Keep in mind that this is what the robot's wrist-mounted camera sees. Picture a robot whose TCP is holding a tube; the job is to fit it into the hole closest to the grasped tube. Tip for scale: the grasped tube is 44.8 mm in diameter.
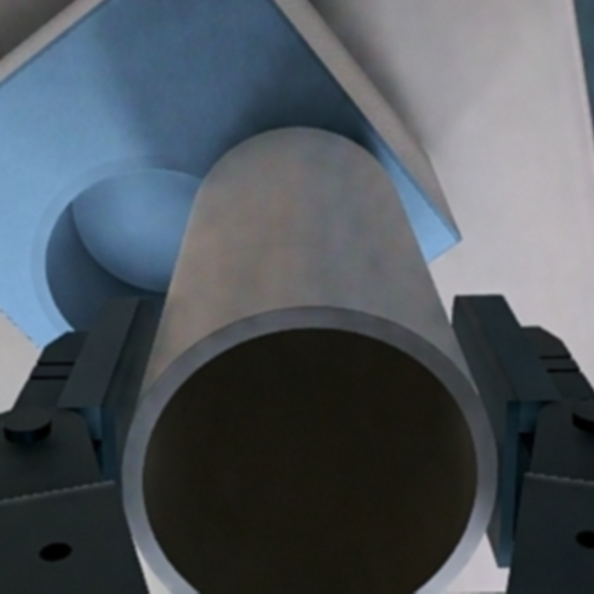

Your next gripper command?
Swing the tube's back end 7° farther from the camera, pivoting on its leading end. Move the tube 29.1 mm left and 13.6 mm farther from the camera. Then push it straight in.
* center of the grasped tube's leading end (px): (297, 232)
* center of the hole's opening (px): (155, 270)
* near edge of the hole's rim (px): (161, 169)
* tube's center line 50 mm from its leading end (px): (302, 326)
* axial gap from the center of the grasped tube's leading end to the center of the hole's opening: 5.0 mm
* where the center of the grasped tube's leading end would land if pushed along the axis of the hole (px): (297, 222)
